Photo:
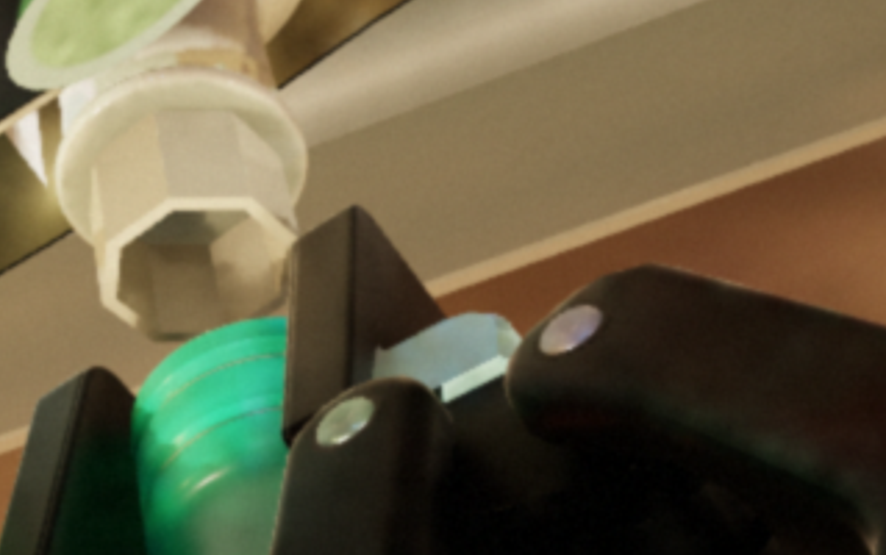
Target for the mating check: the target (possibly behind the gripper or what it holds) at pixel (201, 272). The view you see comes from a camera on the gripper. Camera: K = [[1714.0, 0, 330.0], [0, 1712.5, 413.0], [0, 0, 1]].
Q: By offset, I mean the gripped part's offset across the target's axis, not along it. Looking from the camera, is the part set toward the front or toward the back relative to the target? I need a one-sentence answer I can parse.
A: It is set toward the back.
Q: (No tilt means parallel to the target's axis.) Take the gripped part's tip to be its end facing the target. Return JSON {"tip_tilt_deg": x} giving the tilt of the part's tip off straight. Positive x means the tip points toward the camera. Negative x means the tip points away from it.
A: {"tip_tilt_deg": -3}
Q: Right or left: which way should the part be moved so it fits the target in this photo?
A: left
